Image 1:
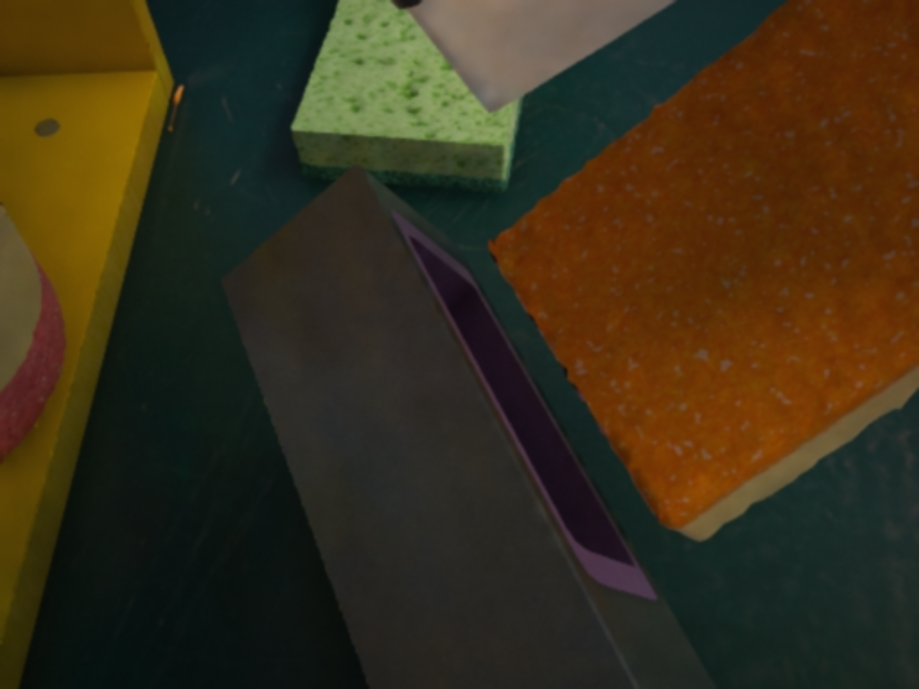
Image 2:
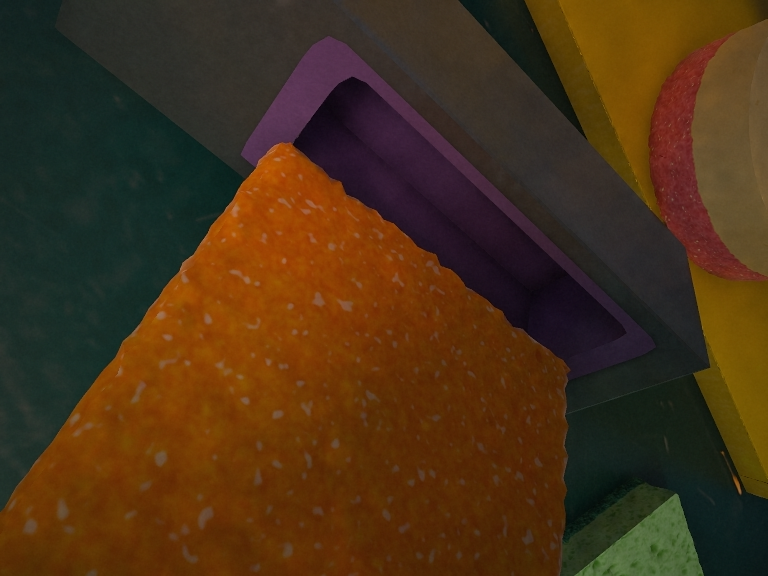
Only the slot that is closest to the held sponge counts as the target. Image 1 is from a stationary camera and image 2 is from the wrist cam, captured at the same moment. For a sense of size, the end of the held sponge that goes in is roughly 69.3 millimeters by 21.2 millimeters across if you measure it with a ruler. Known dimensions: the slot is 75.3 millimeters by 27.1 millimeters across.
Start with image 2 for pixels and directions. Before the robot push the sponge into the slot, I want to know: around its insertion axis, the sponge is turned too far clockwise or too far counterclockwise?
Too far counterclockwise
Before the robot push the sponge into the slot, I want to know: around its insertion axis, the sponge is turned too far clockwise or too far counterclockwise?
Too far counterclockwise
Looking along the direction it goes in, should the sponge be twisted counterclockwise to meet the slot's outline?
No.
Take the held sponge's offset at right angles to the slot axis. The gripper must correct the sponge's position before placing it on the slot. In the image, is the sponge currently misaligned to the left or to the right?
To the left
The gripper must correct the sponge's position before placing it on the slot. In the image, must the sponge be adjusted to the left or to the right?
To the right
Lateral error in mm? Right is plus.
-7.3 mm
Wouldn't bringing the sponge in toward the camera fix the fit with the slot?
Yes
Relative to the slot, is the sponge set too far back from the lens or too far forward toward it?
Too far back from the lens, 2.0 mm.
